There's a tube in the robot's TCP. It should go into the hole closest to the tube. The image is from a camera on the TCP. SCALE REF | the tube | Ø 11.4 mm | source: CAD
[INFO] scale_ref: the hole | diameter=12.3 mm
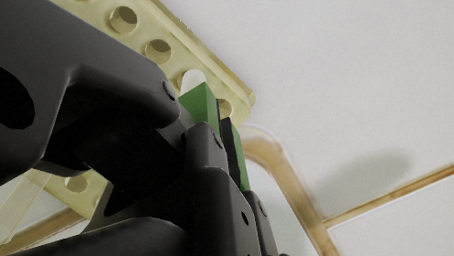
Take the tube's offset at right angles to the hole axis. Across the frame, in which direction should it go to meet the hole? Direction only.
left
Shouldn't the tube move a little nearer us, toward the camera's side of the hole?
No
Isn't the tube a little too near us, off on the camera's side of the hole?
Yes
